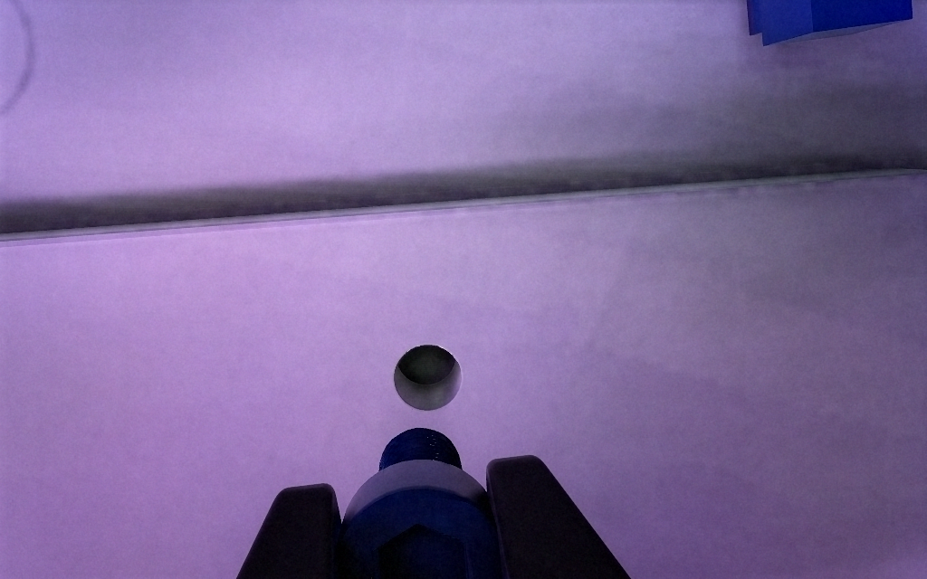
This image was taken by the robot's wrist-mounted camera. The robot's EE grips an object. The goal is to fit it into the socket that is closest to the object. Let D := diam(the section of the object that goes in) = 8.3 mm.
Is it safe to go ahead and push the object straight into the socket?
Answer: No. Tilt the object's tail end 4 deg down in the image, pivoting on its leading end. Shift the object 1.4 mm right and 0.8 mm up in the image. Then guide it straight in.
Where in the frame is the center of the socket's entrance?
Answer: (427, 377)
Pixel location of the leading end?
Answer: (420, 466)
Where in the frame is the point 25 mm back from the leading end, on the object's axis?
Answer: (418, 553)
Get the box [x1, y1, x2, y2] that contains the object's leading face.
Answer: [379, 426, 460, 505]
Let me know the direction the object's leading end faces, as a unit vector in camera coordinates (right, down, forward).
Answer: [-0.04, -0.08, 1.00]
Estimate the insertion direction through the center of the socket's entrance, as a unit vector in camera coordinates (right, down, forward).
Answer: [-0.06, -0.15, 0.99]
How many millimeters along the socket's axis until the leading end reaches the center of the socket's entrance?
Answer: Can't tell exactly when looking along the axis: about 29 to 43 mm. A side view would help.
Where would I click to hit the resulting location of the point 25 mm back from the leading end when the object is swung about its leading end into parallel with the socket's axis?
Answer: (424, 576)
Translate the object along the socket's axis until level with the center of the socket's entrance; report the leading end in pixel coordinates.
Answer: (417, 383)
